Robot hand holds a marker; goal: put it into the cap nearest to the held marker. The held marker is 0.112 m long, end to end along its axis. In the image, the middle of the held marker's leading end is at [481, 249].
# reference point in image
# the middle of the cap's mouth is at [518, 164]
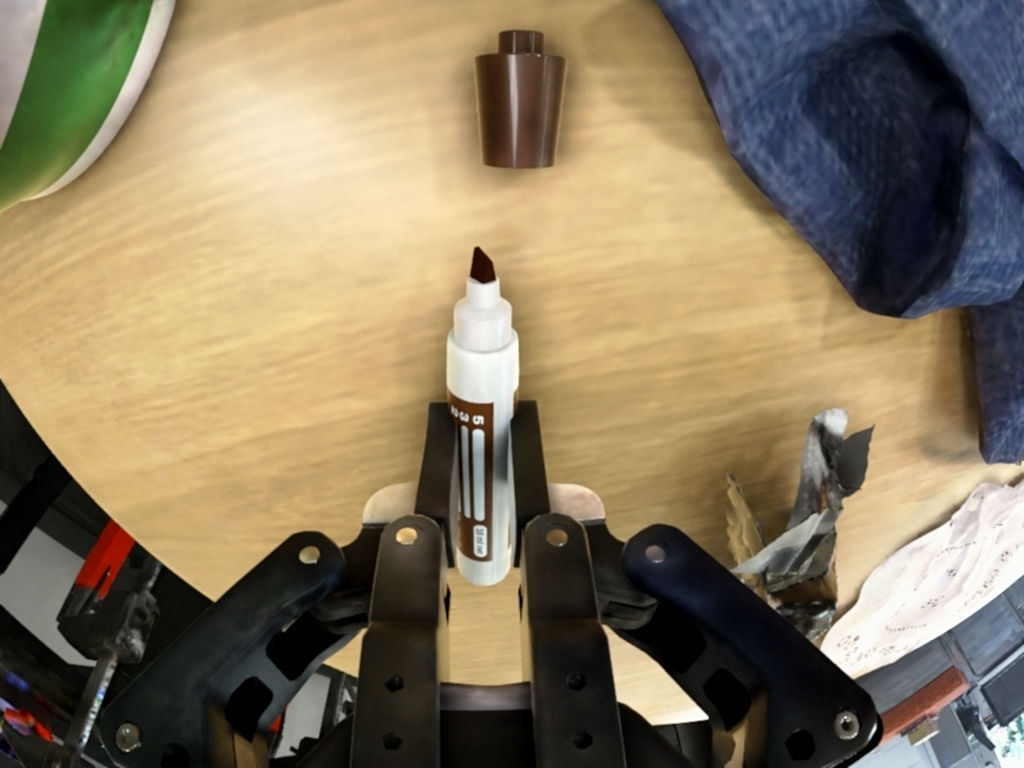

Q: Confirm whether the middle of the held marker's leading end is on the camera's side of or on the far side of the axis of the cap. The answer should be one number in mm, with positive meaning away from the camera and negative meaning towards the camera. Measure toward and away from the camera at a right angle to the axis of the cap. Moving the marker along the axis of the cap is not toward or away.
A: -9
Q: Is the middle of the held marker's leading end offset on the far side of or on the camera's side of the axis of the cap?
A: camera's side
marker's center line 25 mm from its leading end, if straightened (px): [482, 356]
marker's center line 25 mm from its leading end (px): [481, 351]
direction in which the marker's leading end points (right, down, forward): [0.04, -0.80, -0.60]
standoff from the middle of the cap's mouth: 17 mm
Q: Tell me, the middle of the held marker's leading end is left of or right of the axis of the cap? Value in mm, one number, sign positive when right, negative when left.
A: -7
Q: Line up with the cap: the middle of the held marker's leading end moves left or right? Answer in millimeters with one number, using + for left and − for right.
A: -7
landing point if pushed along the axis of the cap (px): [481, 169]
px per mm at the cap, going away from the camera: 0.6
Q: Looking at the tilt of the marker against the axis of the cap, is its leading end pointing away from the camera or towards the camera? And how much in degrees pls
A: towards, 5 degrees
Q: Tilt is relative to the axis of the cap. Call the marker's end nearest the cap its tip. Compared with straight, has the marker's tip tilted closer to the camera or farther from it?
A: Closer to the camera.
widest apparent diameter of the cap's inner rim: 67 px
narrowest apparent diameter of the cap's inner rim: 8 px
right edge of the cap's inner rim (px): [551, 165]
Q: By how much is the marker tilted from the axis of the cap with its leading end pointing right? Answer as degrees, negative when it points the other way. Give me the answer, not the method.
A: +1
